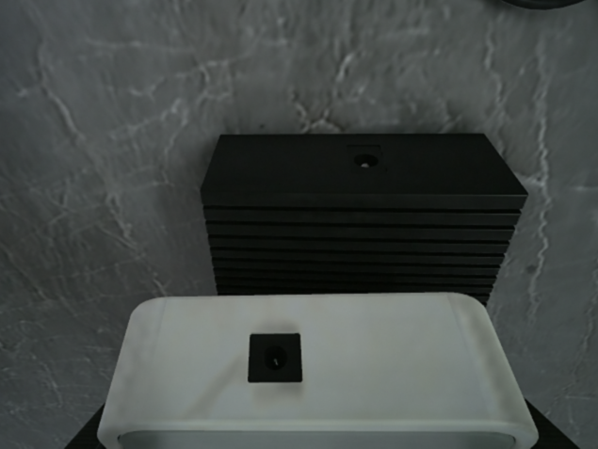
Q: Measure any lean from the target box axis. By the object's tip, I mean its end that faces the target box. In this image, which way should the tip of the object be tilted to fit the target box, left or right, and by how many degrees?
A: Right, 3 degrees
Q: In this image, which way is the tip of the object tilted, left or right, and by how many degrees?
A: Left, 3 degrees
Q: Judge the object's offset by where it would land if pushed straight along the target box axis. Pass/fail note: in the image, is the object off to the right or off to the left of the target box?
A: Off to the left
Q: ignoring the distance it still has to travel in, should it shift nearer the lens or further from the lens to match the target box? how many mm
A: further from the lens, 11 mm
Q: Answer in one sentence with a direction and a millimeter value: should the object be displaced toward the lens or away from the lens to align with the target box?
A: It should be displaced 11 mm away from the lens.
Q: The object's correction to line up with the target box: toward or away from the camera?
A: Away
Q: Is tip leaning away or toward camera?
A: toward
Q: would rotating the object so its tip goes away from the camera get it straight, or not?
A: yes
